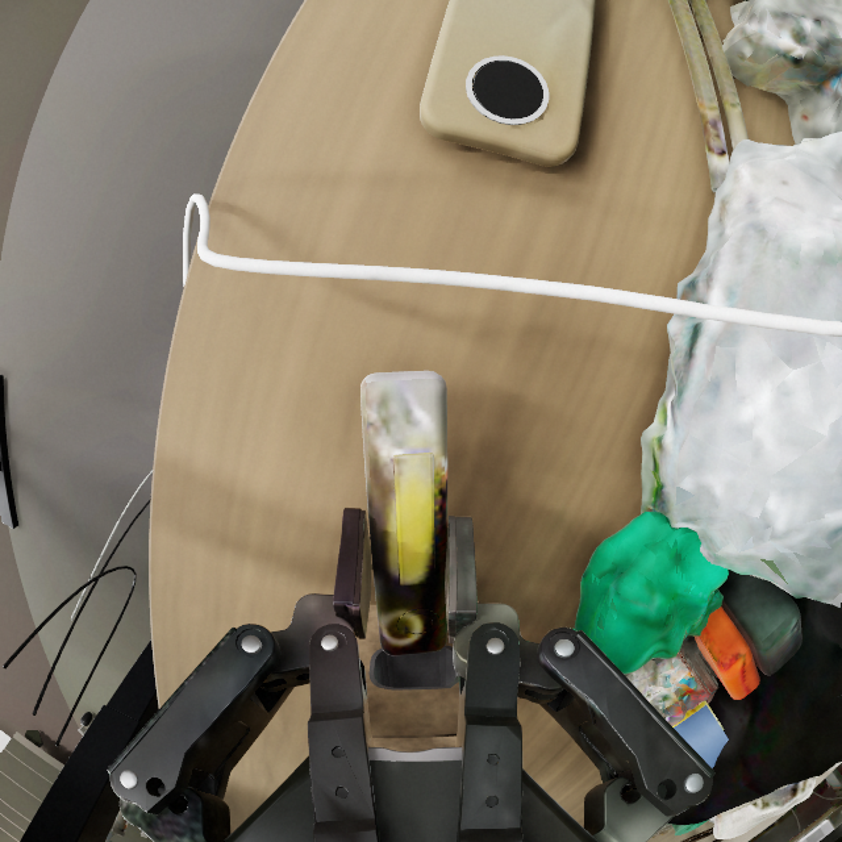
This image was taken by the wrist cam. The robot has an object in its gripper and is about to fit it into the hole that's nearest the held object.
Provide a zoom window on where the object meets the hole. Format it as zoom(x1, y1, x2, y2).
zoom(230, 410, 570, 750)
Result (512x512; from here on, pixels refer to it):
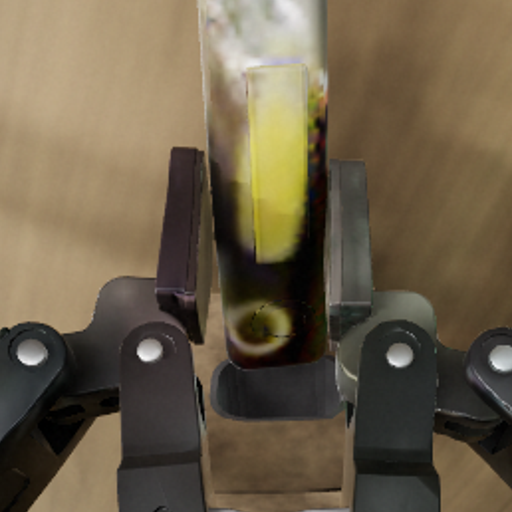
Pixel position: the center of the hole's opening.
[279, 386]
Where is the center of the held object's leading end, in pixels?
[276, 355]
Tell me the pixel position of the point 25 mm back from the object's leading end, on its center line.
[273, 280]
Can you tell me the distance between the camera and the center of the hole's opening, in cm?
16.6 cm
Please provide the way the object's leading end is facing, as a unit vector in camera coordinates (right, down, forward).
[0.02, 0.97, 0.23]
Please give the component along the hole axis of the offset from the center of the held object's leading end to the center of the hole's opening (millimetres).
2.3
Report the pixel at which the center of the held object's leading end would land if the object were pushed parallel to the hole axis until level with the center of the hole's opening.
[276, 361]
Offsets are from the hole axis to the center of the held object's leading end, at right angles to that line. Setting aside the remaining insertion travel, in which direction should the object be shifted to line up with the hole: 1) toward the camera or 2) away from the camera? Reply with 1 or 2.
1
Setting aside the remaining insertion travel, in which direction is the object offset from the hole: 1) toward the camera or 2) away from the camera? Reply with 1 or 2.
2
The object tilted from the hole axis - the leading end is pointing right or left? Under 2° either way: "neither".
neither
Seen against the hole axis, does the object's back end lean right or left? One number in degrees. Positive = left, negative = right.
-0.7
